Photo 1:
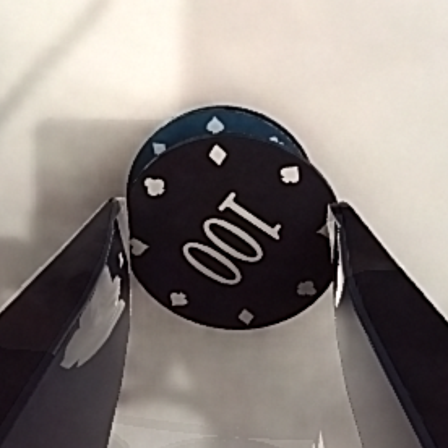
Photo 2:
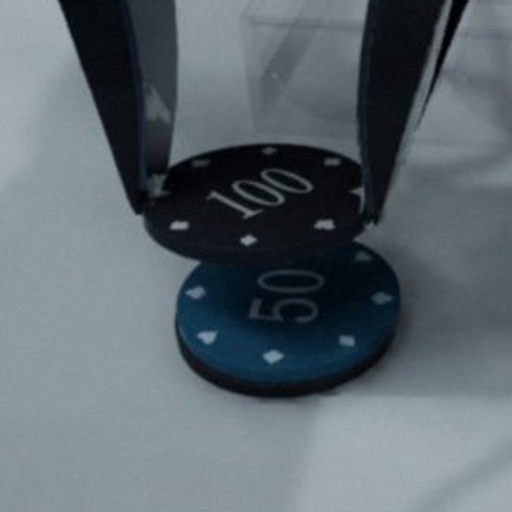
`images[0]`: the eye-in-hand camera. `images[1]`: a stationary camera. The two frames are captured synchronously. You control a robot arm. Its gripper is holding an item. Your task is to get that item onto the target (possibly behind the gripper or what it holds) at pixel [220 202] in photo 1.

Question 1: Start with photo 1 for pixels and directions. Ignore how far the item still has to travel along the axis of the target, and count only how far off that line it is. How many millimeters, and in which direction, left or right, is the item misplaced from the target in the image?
3.5 mm, right
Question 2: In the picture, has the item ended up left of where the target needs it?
No
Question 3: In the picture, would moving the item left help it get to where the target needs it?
Yes
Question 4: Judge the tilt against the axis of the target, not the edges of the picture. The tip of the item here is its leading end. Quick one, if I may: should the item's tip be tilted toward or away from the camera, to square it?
Away
